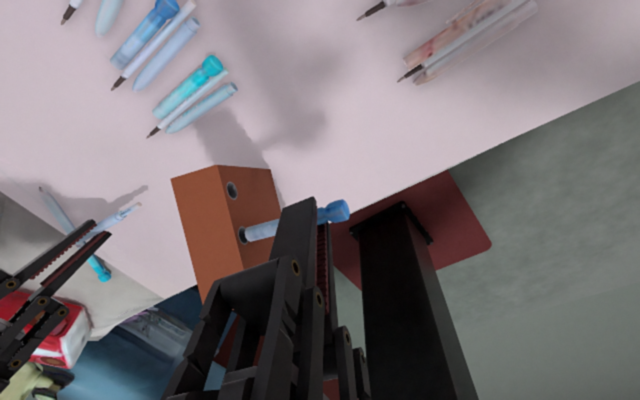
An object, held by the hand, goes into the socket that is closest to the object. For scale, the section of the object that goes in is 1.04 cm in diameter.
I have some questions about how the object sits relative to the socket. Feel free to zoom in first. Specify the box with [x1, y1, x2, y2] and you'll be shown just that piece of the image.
[210, 180, 310, 280]
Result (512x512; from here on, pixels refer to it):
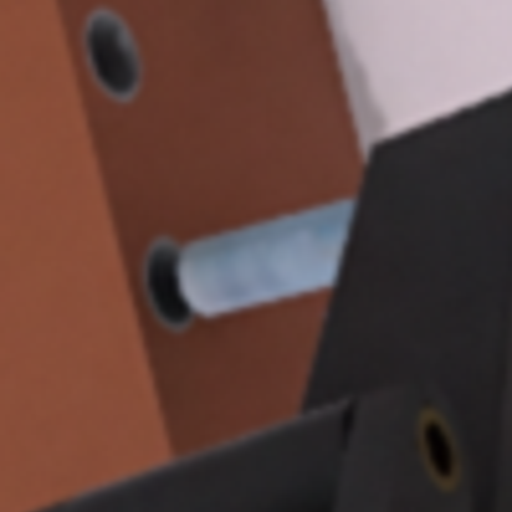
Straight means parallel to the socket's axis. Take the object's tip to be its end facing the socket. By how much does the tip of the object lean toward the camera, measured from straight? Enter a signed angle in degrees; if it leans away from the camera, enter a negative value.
-8°
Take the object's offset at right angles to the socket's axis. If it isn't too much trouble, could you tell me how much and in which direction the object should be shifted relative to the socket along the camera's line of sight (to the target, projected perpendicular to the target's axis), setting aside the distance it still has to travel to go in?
2.4 mm away from the camera
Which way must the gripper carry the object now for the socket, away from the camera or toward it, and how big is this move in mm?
Away from the camera, 2.4 mm.
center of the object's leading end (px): [203, 278]
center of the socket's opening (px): [171, 284]
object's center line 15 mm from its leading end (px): [291, 255]
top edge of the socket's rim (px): [163, 243]
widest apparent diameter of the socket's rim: 83 px
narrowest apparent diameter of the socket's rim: 43 px
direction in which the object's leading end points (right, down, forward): [-0.89, 0.25, 0.37]
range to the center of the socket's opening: 21.7 cm
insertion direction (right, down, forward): [-0.94, 0.23, 0.25]
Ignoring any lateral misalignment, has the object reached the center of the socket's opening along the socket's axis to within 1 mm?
no
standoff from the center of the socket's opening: 6.4 mm
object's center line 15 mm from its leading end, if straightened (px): [298, 256]
